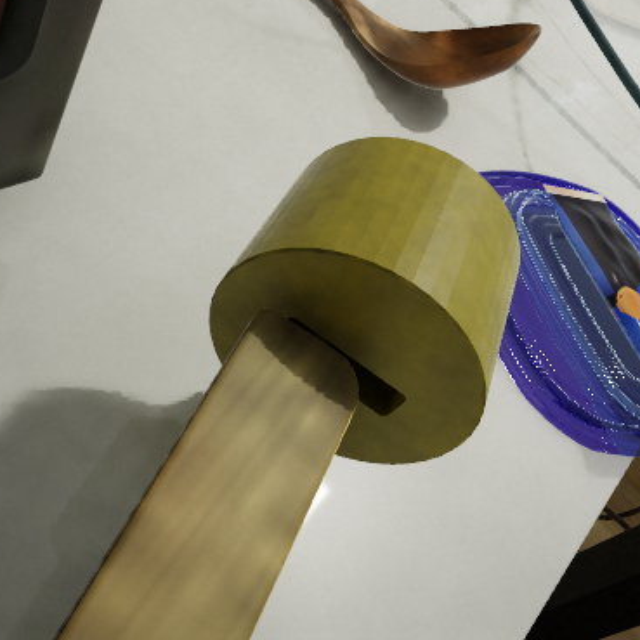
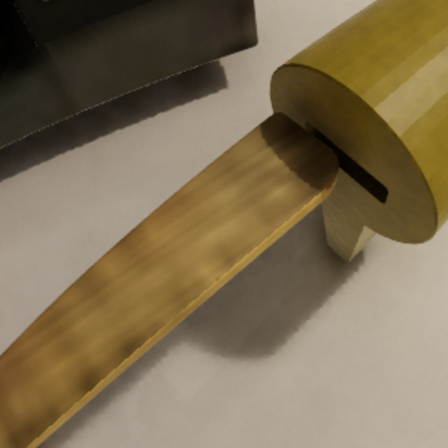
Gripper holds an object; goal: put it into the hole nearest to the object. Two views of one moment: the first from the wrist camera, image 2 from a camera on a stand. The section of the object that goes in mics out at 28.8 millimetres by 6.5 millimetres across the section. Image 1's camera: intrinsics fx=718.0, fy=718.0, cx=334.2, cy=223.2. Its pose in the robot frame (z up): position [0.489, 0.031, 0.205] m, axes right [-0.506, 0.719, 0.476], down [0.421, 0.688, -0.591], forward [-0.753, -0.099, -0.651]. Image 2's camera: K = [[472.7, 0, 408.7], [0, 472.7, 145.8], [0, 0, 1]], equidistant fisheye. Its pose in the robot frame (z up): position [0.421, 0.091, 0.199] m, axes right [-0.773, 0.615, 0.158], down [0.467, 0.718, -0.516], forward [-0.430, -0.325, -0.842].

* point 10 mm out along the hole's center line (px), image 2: (320, 184)
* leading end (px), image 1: (314, 344)
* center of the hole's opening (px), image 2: (344, 162)
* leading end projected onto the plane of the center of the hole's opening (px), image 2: (324, 135)
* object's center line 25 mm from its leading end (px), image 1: (268, 426)
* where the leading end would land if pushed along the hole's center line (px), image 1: (319, 335)
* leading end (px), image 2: (317, 141)
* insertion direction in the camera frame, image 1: [0.34, -0.56, 0.76]
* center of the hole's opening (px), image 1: (338, 367)
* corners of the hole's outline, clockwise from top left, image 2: (305, 119), (389, 189), (384, 205), (305, 138)
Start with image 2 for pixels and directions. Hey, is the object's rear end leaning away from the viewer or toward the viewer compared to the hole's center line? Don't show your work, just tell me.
toward
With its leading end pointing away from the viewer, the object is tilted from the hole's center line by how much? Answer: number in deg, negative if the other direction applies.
2
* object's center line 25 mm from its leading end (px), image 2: (250, 193)
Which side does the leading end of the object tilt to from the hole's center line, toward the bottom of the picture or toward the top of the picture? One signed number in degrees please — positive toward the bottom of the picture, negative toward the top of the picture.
3
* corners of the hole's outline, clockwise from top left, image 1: (290, 314), (409, 398), (384, 418), (270, 337)
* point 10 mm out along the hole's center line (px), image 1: (323, 400)
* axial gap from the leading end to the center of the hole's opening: 3 mm
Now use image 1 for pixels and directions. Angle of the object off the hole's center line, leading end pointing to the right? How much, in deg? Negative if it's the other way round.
1
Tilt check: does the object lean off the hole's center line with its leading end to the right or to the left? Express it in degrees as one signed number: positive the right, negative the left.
1
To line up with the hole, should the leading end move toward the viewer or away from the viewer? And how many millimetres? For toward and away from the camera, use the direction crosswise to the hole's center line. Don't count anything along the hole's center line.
away, 7 mm
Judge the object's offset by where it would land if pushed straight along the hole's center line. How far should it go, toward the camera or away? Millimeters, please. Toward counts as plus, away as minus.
-7 mm
